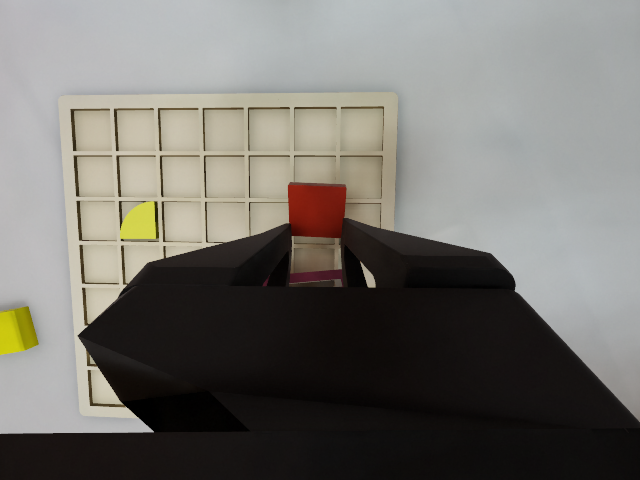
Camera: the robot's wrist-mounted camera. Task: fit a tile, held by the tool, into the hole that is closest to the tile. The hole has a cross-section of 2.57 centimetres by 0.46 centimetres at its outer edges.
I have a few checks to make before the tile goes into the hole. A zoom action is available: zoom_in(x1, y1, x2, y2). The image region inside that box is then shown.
zoom_in(210, 180, 390, 360)
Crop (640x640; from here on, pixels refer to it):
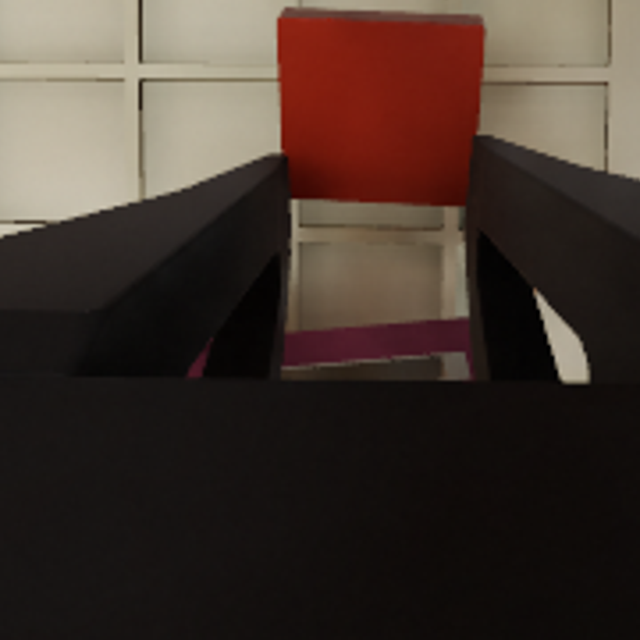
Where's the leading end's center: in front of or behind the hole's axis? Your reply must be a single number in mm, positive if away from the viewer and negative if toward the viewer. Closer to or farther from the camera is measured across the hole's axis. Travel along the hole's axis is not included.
11
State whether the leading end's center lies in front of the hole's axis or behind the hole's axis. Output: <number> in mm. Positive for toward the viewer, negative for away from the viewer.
-11
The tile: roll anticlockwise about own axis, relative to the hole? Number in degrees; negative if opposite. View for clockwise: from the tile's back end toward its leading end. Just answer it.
-9
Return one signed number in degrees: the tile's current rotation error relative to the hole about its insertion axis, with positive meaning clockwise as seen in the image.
9
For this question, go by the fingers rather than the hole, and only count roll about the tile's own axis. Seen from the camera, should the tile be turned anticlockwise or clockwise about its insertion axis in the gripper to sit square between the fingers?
Anticlockwise
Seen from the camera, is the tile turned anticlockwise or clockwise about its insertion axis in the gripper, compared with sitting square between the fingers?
Clockwise
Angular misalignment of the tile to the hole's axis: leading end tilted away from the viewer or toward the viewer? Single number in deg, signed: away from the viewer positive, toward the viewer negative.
0
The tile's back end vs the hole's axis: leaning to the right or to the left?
Right
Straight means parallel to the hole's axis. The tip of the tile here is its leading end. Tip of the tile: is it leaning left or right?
Left.
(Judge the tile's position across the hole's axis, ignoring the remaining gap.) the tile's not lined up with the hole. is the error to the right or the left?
to the right
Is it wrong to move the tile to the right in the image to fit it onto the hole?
Yes
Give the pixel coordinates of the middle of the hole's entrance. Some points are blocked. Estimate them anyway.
[349, 375]
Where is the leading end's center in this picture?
[378, 196]
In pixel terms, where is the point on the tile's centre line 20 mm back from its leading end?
[380, 54]
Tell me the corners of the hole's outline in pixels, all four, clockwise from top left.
[254, 372], [442, 355], [446, 378], [253, 395]
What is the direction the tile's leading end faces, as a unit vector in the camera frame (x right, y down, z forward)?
[-0.02, 0.86, 0.51]
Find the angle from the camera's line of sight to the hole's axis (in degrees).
49 deg
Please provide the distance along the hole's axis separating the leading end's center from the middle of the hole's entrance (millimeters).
21 mm
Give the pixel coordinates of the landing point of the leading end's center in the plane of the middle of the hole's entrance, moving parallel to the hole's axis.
[384, 323]
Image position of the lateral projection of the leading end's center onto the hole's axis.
[340, 243]
